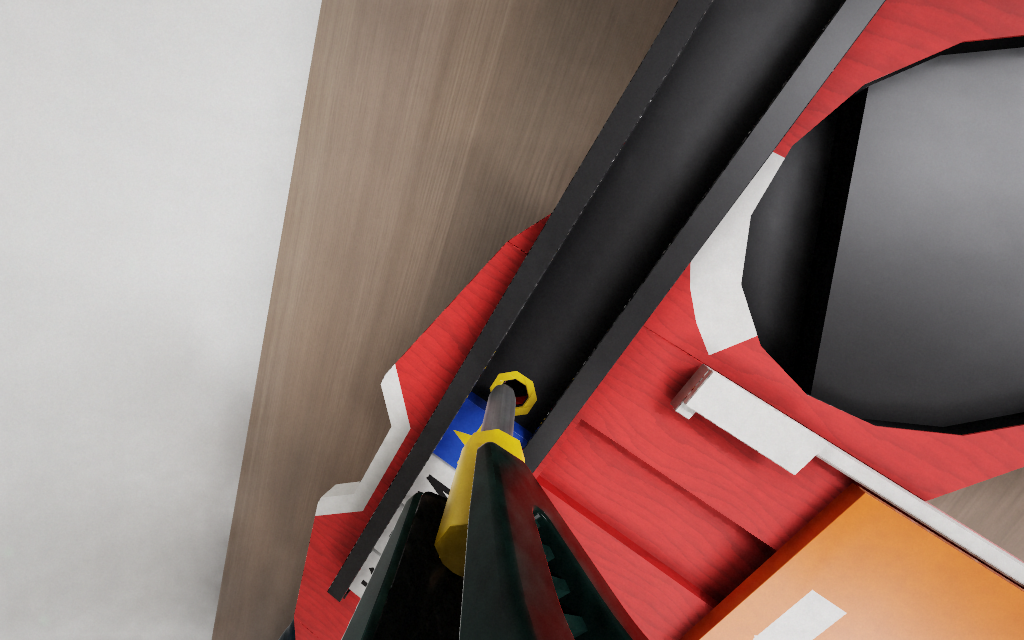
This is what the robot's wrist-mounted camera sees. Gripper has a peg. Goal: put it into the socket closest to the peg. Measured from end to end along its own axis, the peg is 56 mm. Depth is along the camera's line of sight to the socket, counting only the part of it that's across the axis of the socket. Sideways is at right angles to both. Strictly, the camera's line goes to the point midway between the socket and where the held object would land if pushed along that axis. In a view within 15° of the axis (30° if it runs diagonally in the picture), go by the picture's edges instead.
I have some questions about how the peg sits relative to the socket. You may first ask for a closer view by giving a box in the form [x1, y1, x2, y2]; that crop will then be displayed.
[420, 300, 580, 460]
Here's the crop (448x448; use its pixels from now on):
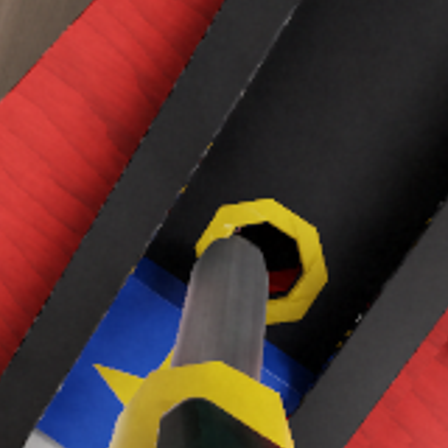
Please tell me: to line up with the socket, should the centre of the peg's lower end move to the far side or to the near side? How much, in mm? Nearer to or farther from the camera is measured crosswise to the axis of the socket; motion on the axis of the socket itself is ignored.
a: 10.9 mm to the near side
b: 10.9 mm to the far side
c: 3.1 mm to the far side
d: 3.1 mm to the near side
c
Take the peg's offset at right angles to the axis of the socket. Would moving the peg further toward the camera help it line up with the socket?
No
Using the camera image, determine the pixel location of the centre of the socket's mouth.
(260, 263)
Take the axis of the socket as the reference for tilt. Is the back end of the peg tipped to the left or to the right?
right
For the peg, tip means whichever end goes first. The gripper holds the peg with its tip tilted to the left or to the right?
The tip is tilted to the left.
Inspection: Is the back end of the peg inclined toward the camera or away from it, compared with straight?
The back end is inclined 5° away from the camera.
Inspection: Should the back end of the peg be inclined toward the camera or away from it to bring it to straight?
The back end should be inclined 5° toward the camera.
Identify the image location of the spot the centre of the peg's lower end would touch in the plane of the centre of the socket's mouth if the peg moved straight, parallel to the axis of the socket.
(250, 232)
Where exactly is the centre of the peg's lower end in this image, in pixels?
(233, 259)
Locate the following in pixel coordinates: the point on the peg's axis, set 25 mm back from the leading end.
(212, 394)
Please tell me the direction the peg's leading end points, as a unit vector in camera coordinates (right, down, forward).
[0.06, -0.33, 0.94]
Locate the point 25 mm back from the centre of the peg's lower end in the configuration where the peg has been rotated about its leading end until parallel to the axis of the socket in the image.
(172, 351)
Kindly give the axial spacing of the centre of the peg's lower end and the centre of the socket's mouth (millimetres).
10.0 mm
